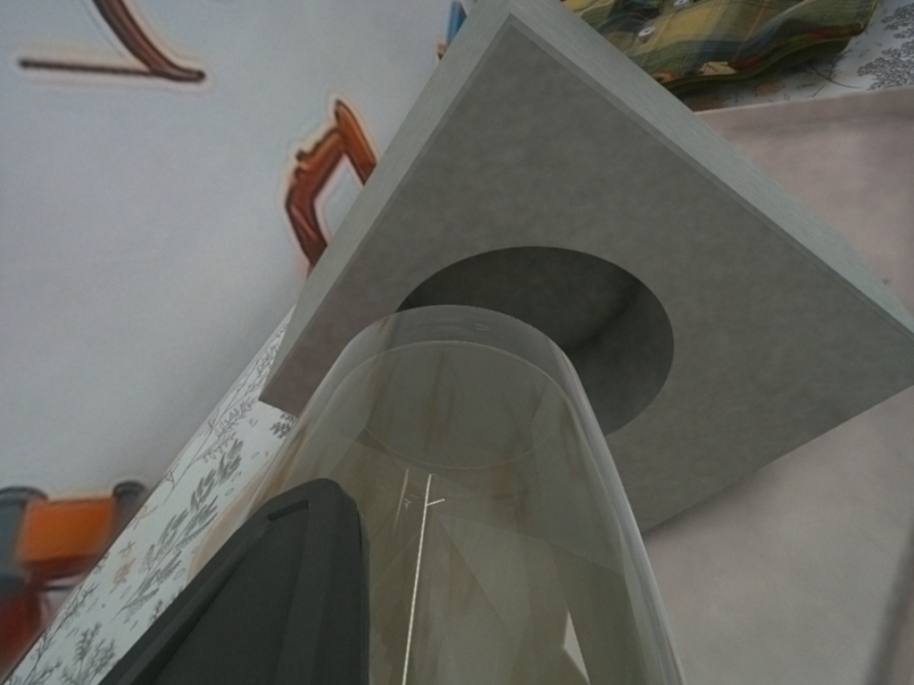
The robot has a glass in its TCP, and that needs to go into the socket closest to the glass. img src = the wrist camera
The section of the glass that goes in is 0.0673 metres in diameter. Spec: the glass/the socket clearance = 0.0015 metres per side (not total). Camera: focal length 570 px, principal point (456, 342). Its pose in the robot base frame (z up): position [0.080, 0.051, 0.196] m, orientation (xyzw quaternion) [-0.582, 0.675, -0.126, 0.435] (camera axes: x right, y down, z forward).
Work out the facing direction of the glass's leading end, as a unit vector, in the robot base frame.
[1.00, 0.01, -0.03]
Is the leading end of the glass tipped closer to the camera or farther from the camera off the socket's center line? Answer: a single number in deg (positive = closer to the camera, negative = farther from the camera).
-1
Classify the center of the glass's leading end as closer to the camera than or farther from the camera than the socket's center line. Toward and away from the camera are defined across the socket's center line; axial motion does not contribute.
closer
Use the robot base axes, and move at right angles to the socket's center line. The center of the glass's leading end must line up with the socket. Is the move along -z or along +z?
-z
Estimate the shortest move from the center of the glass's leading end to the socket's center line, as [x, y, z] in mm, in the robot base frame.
[0.2, -12.3, -12.2]
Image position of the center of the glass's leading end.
(455, 400)
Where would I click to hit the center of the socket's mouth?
(525, 367)
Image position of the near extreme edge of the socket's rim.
(531, 246)
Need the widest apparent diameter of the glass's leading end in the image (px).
248 px
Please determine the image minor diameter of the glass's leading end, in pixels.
172 px
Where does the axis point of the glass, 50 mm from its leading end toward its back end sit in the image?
(434, 636)
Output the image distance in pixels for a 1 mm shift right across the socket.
4.1
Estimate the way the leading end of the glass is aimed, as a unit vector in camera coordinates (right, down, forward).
[0.06, -0.66, 0.75]
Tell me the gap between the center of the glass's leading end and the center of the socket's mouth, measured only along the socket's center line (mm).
16.4 mm
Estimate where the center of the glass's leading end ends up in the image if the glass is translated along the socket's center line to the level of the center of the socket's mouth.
(458, 349)
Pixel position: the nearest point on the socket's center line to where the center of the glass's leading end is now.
(528, 418)
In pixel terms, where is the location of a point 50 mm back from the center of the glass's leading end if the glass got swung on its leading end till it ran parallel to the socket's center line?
(440, 640)
